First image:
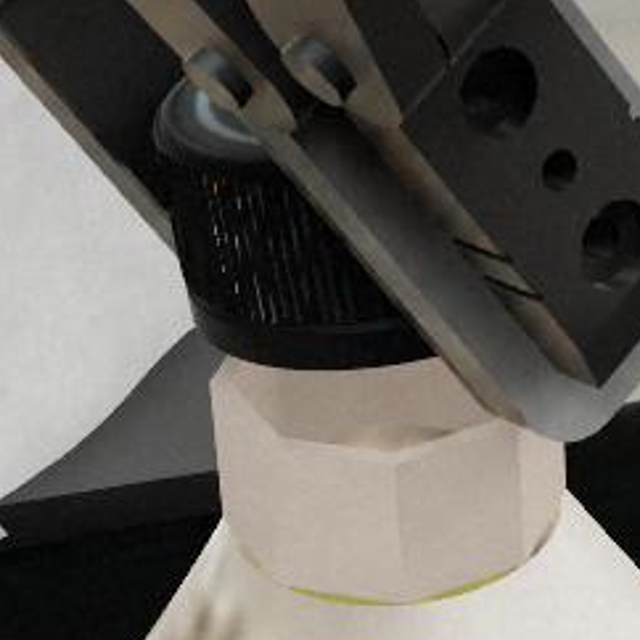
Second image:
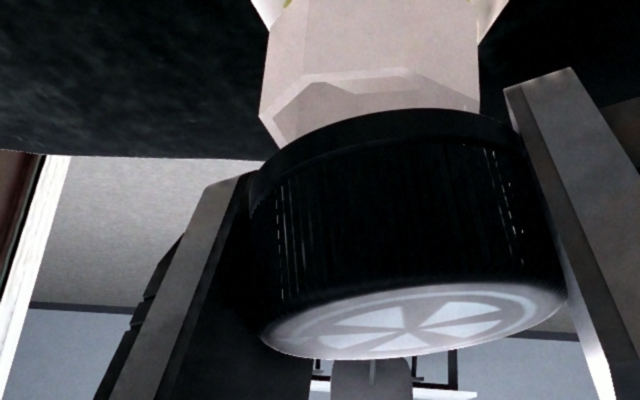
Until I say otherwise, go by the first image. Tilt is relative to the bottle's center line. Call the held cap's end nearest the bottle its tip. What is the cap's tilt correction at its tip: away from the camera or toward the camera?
The tip needs 8° away from the camera.

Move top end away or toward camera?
toward

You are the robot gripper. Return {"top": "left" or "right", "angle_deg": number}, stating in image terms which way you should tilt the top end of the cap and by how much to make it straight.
{"top": "right", "angle_deg": 7}

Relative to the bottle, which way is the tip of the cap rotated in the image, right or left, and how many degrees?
Right, 7 degrees

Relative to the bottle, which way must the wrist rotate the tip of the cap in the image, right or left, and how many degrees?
Left, 7 degrees

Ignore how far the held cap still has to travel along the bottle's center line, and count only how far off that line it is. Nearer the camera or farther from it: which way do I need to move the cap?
Nearer the camera.

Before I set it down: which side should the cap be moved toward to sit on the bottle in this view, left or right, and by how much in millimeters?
Left, 1.8 millimeters

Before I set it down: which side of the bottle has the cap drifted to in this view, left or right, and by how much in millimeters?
Right, 1.8 millimeters
